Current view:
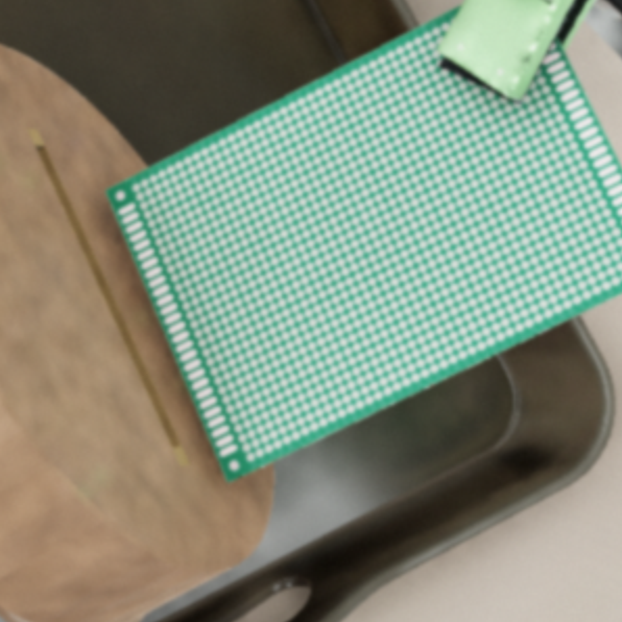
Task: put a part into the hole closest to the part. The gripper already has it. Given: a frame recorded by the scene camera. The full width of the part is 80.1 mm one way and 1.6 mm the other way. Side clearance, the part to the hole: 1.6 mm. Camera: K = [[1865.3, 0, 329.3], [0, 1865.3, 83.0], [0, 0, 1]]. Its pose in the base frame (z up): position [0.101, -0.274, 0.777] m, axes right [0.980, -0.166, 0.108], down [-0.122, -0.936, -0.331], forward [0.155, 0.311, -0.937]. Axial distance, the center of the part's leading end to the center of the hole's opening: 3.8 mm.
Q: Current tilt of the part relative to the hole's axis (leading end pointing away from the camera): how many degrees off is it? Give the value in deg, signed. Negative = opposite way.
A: -5

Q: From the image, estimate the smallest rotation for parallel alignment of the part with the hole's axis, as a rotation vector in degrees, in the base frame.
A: [0, -5, 2]

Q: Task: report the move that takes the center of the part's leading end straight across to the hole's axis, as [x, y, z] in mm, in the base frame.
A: [-10.3, 11.1, 11.6]

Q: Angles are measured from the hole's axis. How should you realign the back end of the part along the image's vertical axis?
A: Tilt it up

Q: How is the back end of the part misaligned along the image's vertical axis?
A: Tilted down

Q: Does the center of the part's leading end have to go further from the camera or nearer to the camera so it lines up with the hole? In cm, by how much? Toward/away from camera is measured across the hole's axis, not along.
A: Nearer, 1.03 cm

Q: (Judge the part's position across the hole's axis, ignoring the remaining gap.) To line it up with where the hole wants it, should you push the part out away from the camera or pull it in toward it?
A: Pull in

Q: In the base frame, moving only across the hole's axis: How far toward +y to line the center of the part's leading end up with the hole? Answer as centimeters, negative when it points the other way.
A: 1.11

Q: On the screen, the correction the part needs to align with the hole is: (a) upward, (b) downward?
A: (a) upward

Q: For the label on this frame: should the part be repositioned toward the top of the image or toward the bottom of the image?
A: Top

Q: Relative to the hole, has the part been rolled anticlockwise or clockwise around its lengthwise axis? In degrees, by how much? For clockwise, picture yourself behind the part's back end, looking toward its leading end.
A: 0 deg

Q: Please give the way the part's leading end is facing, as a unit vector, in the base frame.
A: [-0.88, -0.22, -0.42]
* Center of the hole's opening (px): [106, 292]
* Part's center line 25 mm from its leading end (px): [252, 290]
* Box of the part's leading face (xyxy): [104, 190, 229, 482]
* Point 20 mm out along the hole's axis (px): [172, 254]
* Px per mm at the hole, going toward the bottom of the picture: 4.1
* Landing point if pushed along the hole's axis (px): [153, 340]
